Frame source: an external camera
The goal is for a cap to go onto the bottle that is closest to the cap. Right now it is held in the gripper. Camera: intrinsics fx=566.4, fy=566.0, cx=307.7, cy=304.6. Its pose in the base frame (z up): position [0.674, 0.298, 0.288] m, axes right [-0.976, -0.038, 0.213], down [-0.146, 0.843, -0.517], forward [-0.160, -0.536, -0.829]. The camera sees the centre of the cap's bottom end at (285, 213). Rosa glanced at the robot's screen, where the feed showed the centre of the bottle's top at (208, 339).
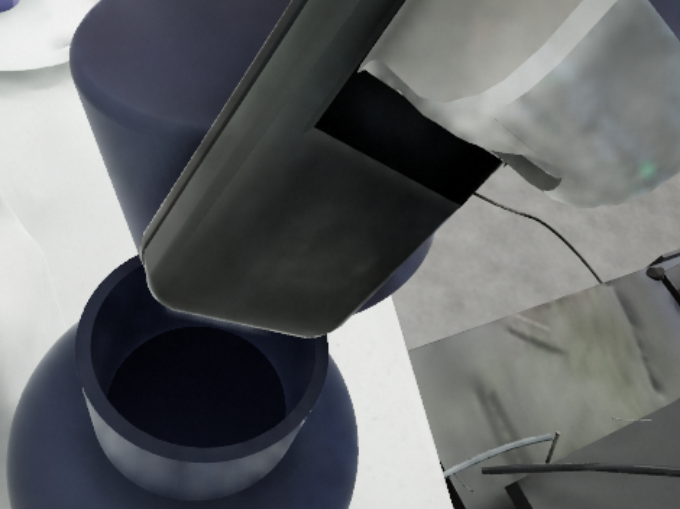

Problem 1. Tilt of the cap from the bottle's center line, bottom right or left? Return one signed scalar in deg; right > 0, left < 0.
14

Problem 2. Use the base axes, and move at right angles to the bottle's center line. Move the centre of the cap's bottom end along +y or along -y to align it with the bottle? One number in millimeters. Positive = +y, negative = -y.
15

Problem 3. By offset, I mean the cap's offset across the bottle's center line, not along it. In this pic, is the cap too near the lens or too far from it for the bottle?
Too far

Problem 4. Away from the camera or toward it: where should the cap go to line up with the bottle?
Toward it

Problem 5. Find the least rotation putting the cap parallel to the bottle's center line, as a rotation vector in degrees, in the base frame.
[-6, -14, 0]

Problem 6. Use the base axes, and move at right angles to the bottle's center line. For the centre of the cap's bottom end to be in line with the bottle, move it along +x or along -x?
+x

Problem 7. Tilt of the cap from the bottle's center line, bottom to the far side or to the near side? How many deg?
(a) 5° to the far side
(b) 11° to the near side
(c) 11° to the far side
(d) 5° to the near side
d

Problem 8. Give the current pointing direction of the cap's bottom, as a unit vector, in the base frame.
[-0.24, 0.10, -0.96]

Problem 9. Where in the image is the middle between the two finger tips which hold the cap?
(194, 177)

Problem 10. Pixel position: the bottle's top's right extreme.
(329, 364)

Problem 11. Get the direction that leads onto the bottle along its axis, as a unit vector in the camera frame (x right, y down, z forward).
[-0.21, 0.52, 0.83]

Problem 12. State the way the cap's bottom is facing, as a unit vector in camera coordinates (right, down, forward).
[0.03, 0.62, 0.78]

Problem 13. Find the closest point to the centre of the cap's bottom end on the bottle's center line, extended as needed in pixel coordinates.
(215, 290)

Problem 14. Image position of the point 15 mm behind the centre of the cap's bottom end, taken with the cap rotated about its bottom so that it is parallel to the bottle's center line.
(307, 132)
